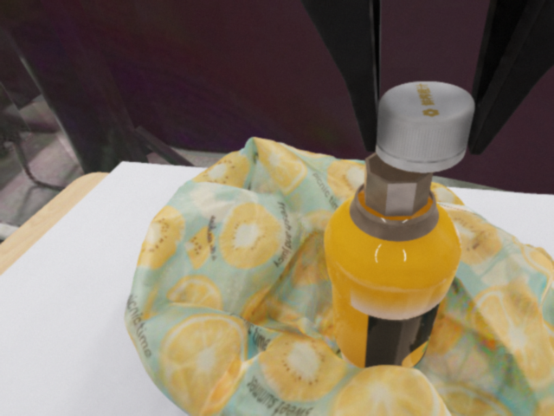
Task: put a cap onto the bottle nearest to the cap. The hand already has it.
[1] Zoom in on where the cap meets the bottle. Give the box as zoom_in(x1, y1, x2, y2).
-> zoom_in(340, 30, 550, 240)
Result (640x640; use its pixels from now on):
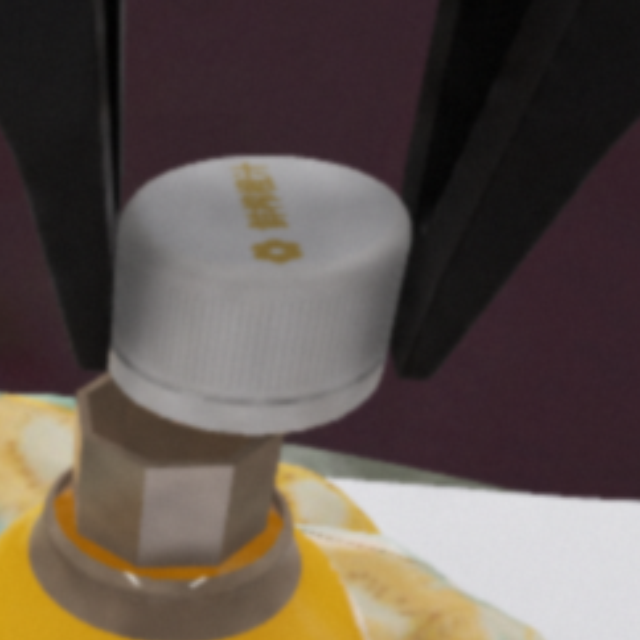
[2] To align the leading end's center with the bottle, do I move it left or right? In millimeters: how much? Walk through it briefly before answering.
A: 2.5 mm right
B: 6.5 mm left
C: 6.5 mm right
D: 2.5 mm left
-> Leading end at [238, 358], bottle at [176, 409]
Gap along the axis ≈ 7.3 mm
Pushed straight on, it lands at [231, 408]
Its miss has a component of 54.4 px right
Scale that way ≈ 8.42 px/mm
Offset = 54.4 / 8.42 = 6.5 mm
Answer: B
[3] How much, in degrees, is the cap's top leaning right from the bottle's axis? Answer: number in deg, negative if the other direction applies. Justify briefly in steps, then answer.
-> Leading end at [238, 358]
10 mm back along its center line: [250, 284]
If it were straight, that would be at [250, 283]
The difference has a component of 0.4 px right
At about 9.31 px/mm, that's 0.4 / 9.31 = 0.0 mm
Its top leans asin(0.0 / 10) = 0° that way
Answer: 0
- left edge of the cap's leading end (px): [106, 349]
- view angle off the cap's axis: 57°
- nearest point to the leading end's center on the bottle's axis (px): [181, 360]
